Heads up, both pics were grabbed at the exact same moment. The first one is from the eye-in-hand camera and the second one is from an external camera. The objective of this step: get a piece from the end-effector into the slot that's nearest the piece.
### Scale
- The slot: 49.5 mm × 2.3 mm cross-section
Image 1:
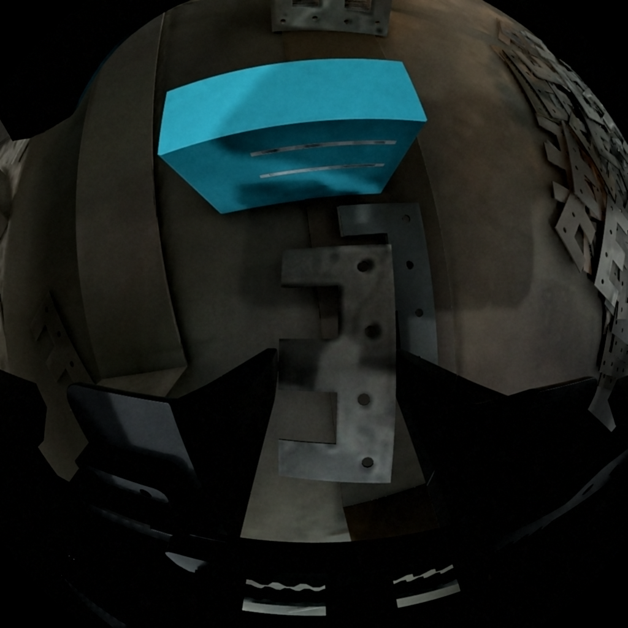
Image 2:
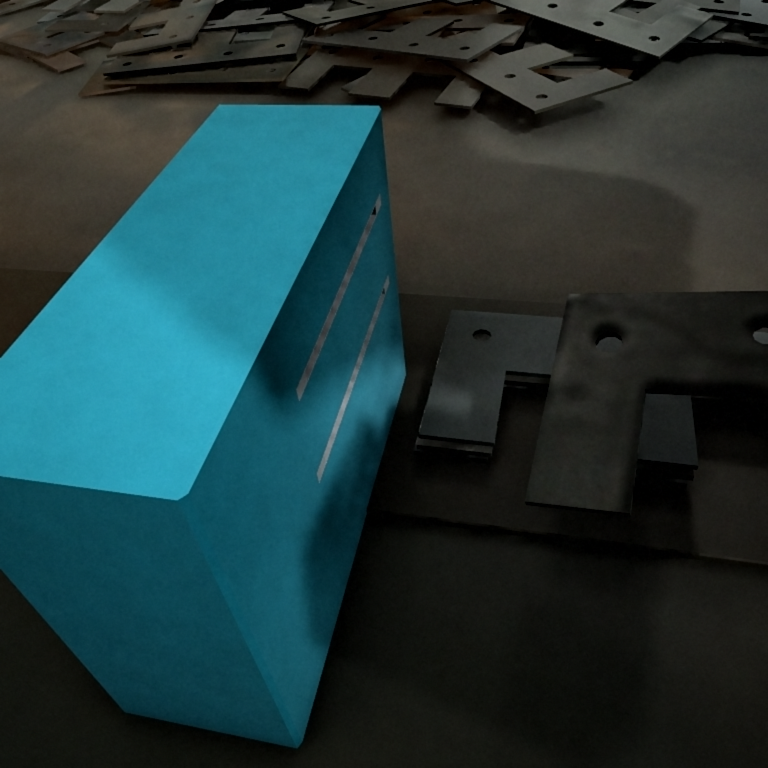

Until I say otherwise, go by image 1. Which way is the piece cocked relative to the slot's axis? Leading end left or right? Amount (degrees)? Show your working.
Leading end at [335, 246]
50 mm back along its center line: [336, 363]
If it were straight, that would be at [349, 359]
The difference has a component of 13.5 px left
At about 2.35 px/mm, that's 13.5 / 2.35 = 5.7 mm
Its rear end leans asin(5.7 / 50) = 7° that way, so its leading end points right
So: right, 7°

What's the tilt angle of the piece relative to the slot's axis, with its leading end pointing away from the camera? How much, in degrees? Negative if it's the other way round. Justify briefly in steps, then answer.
If it were straight, the piece would be seen about 79° from end-on
It's seen about 67° from end-on
Its rear end leans 79 - 67 = 12° toward the camera, so its leading end points away from the camera
So: 12

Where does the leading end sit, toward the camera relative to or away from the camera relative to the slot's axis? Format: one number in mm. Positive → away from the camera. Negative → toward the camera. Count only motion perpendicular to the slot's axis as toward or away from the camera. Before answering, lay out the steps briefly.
Image 1: leading end at [335, 246], slot at [323, 168]
Image 2: leading end at [548, 390], slot at [358, 364]
Let g be the gap along the axis, d the offset away from image 1's camera, and s the offset to the right in image 1
s ≈ 0.2 mm
In image 1 it looks 34.8 mm out along the axis: 0.88 g + 0.47 d = 34.8
In image 2 it looks 1.8 mm across the axis (down is positive): 0.64 d - 0.77 s = 1.8
Solving: g = 37.9 mm, d = 3.1 mm
So: 3.1

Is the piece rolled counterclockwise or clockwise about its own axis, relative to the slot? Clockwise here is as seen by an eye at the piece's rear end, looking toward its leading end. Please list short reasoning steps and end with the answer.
Across its leading end, its midline runs from [283, 250] to [391, 244]
Matched to the slot, that would run from [280, 246] to [389, 249]
So it's rolled about 11° counterclockwise
So: counterclockwise

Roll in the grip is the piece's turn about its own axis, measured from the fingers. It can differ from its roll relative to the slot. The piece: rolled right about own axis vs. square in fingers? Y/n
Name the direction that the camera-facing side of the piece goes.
no
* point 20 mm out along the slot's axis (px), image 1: [329, 207]
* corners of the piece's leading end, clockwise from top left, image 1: [282, 250], [391, 244], [390, 245], [283, 251]
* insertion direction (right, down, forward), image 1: [-0.13, -0.99, -0.05]
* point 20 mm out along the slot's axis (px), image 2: [456, 373]
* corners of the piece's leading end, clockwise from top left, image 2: [567, 293], [569, 298], [526, 505], [524, 501]
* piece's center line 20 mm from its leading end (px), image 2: [658, 395]
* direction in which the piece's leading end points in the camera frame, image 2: [-0.90, -0.04, 0.44]
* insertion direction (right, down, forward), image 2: [-0.97, -0.09, 0.22]
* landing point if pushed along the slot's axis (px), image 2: [360, 373]
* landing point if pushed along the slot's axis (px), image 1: [324, 171]
